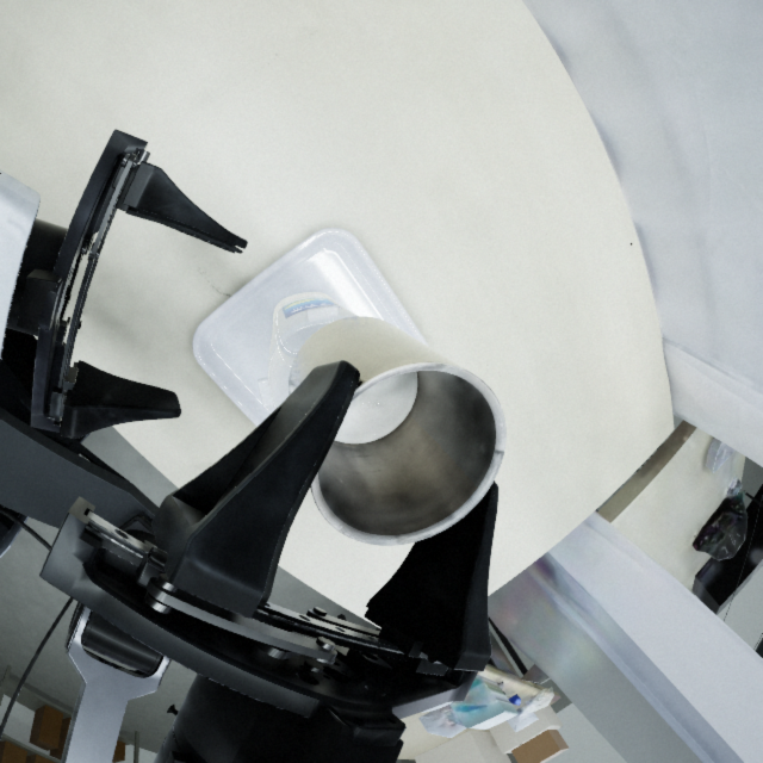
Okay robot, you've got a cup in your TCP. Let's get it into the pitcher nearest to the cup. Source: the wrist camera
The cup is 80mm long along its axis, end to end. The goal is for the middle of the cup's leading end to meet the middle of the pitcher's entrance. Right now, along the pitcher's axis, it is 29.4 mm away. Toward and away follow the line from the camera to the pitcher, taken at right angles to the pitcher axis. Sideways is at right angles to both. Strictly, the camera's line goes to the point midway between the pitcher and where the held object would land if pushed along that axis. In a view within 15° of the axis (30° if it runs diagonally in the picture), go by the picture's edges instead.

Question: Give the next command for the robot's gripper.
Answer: Shift the cup 9.8 mm to the left and 6.9 mm further from the camera. Then slide it straight in.
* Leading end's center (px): (357, 384)
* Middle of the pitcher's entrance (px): (336, 384)
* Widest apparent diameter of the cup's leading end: 137 px
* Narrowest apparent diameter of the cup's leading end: 124 px
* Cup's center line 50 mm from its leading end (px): (388, 426)
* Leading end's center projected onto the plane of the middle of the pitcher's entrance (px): (345, 366)
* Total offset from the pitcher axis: 12.0 mm
